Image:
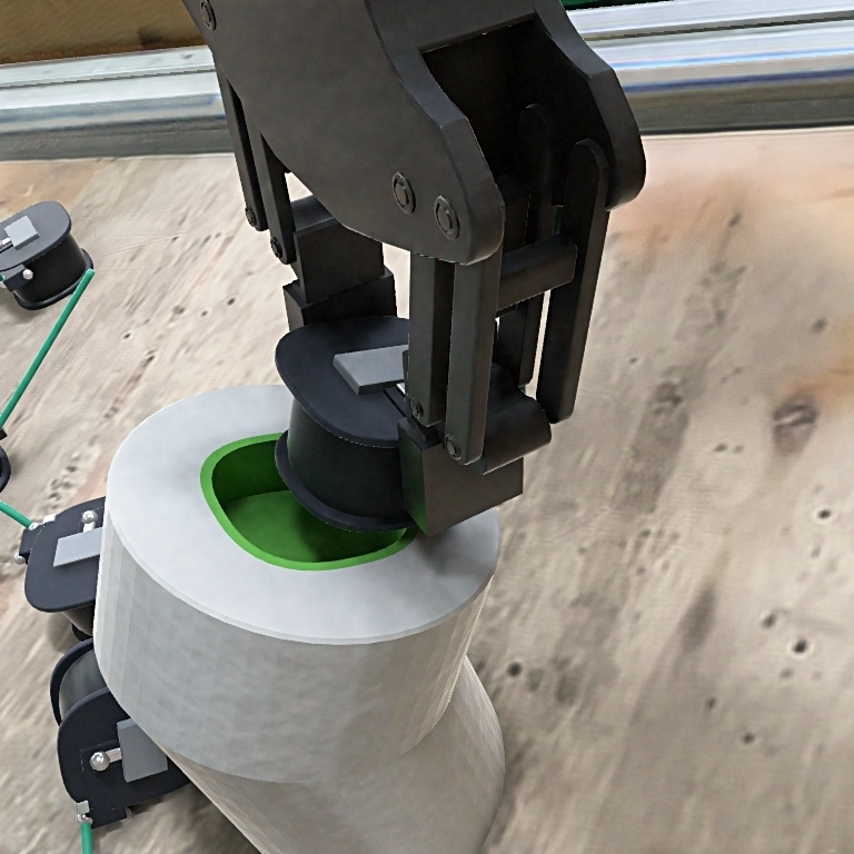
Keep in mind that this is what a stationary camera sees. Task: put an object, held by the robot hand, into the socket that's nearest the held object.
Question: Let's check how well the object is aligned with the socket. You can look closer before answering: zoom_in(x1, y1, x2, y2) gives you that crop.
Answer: zoom_in(80, 70, 590, 580)
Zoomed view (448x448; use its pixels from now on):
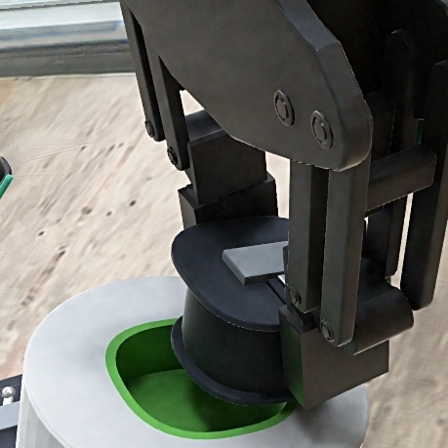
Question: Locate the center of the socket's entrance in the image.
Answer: [202, 373]
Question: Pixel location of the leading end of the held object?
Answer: [252, 353]
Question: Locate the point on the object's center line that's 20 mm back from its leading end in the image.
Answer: [269, 272]
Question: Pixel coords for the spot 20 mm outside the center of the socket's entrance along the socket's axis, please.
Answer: [220, 292]
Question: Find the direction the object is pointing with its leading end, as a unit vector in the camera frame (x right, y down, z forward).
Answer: [-0.19, 0.80, 0.57]
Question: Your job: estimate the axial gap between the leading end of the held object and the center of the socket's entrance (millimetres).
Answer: 3.1
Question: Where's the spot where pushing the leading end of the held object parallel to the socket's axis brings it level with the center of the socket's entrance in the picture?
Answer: [249, 365]
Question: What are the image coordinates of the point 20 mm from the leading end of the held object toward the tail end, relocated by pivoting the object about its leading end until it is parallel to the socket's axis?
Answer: [272, 272]
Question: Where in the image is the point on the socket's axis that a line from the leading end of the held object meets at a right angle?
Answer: [205, 361]
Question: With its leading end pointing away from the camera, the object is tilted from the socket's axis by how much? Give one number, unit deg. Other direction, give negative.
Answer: 1
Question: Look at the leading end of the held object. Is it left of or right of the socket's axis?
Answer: right
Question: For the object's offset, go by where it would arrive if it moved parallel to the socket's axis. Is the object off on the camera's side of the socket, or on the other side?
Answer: the other side
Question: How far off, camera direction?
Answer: 6.1 mm too far from the camera.
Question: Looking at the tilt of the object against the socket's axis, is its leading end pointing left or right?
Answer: right
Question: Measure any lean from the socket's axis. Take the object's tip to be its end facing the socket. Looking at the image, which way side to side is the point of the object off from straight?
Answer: Right
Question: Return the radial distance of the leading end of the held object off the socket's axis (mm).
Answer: 10.6
